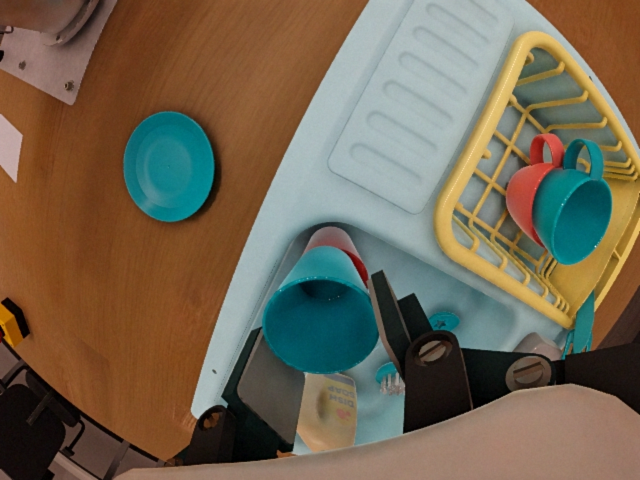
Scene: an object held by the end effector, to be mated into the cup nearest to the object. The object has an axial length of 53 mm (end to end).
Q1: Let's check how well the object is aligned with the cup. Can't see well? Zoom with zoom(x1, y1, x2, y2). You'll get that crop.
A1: zoom(210, 220, 400, 410)
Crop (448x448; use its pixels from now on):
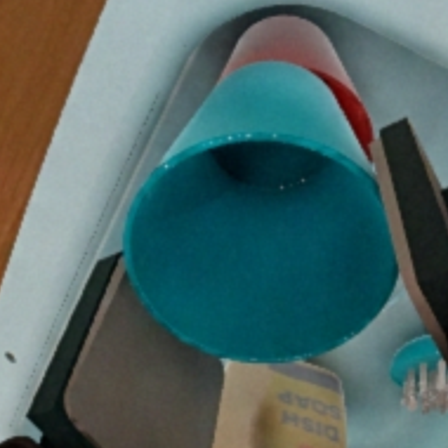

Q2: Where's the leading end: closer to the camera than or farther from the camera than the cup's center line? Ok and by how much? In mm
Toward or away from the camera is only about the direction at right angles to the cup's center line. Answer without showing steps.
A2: closer, 7.4 mm

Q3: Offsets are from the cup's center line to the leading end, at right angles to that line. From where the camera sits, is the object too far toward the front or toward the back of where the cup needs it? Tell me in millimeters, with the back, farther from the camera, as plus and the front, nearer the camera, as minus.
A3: -7.4 mm

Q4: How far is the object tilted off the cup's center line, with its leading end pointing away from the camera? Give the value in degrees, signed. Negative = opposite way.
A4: 5

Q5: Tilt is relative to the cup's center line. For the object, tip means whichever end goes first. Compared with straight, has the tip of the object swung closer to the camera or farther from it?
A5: farther

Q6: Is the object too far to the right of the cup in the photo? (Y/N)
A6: N

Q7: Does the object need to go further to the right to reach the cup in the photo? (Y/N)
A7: Y

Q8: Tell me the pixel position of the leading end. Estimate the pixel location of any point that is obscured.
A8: (271, 127)

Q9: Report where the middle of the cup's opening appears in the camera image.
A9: (284, 149)

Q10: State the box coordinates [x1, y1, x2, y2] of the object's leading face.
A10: [201, 60, 341, 189]

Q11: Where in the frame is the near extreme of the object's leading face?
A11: (272, 59)

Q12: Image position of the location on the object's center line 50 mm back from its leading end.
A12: (262, 250)

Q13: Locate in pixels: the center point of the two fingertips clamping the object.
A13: (290, 260)

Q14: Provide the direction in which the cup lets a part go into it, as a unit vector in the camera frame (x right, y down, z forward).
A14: [0.03, -0.35, 0.94]

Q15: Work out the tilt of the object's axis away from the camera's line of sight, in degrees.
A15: 22 degrees

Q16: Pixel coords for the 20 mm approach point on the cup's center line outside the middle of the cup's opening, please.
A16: (284, 196)

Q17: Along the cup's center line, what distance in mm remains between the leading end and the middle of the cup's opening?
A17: 3.5 mm

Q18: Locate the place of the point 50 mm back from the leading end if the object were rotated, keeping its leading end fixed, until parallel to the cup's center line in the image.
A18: (266, 274)

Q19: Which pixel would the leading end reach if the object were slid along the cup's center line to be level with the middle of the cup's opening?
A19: (272, 120)

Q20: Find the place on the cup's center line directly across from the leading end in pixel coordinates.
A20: (284, 156)
